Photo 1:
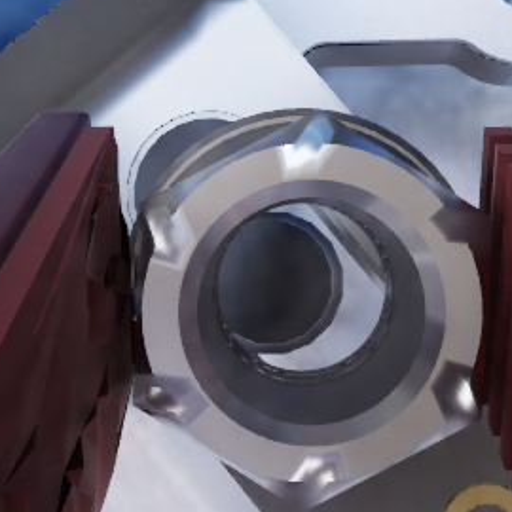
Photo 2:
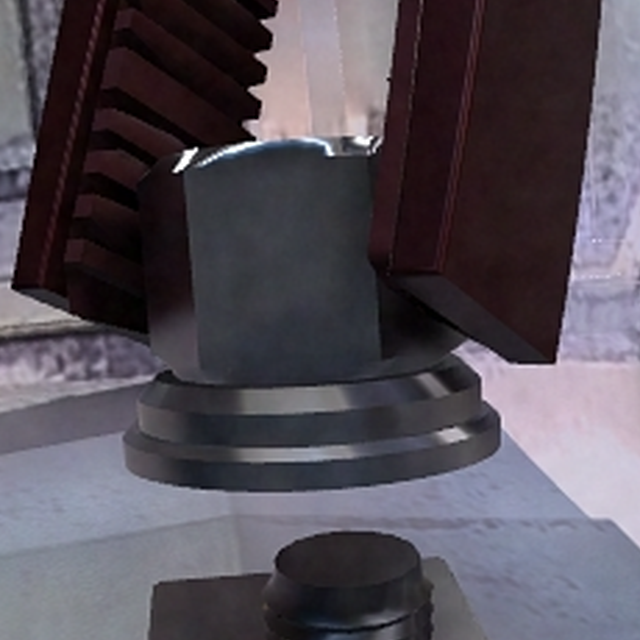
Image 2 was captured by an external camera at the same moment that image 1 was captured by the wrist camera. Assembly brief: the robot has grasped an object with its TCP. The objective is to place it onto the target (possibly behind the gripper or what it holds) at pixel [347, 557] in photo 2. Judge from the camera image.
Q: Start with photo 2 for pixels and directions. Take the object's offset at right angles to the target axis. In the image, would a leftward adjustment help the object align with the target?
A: No
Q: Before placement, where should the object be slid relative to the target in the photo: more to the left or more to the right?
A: It should be slid more to the right.
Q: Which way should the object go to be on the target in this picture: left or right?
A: right
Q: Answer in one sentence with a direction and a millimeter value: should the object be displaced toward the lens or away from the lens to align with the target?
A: It should be displaced 2.5 mm toward the lens.
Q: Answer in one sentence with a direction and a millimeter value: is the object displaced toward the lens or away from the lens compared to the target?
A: It is displaced 2.5 mm away from the lens.
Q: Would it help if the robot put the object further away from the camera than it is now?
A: No
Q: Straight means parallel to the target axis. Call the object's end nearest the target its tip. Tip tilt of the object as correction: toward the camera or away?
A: As correction, the tip should be tilted 6° away from the camera.
